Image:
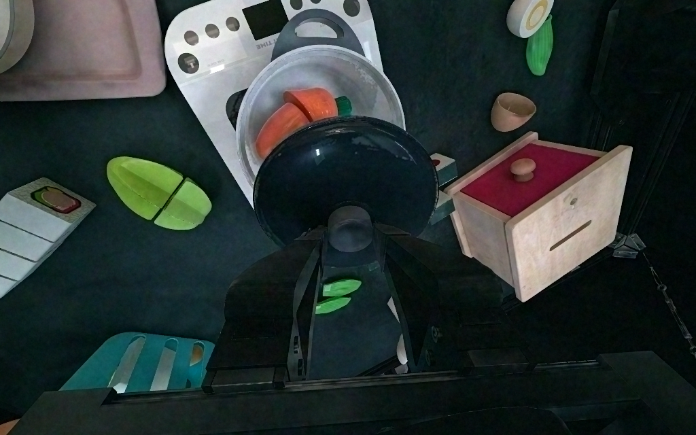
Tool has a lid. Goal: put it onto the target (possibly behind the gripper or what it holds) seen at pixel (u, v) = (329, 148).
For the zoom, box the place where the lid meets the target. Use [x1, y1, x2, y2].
[210, 0, 600, 390]
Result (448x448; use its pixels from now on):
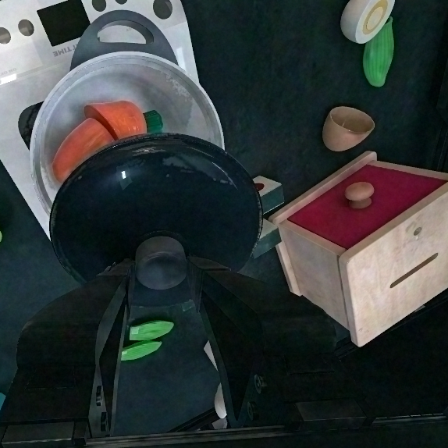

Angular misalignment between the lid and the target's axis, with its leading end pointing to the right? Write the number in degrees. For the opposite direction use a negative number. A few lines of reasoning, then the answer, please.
Leading end at (157, 235)
20 mm back along its center line: (160, 259)
If it were straight, that would be at (170, 251)
The difference has a component of 8.6 px to the left
At about 1.86 px/mm, that's 8.6 / 1.86 = 4.6 mm
Its tail end leans asin(4.6 / 20) = 13° that way, so its leading end points to the right
Final answer: 13

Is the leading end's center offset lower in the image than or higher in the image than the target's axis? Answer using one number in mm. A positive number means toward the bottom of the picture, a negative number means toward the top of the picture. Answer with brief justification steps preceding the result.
Leading end at (157, 235), target at (137, 170)
Gap along the axis ≈ 26.3 mm
Pushed straight on, it lands at (145, 218)
Its miss has a component of 48.9 px toward the bottom of the picture
Scale that way ≈ 1.57 px/mm
Offset = 48.9 / 1.57 = 31.1 mm
Final answer: 31.1

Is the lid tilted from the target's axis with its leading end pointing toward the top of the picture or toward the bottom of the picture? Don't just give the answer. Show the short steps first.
Leading end at (157, 235)
20 mm back along its center line: (160, 259)
If it were straight, that would be at (170, 251)
The difference has a component of 7.9 px toward the bottom of the picture
At about 1.7 px/mm, that's 7.9 / 1.7 = 4.6 mm
Its tail end leans asin(4.6 / 20) = 13° that way, so its leading end points toward the top of the picture
Final answer: Up

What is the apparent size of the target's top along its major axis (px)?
207 px

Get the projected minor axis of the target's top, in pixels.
194 px

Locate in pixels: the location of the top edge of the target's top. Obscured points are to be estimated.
(133, 50)

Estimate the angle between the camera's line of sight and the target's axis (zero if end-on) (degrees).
19 deg

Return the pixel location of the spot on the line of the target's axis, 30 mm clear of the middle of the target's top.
(152, 183)

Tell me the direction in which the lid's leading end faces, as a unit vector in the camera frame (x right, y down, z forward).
[-0.08, -0.66, 0.75]
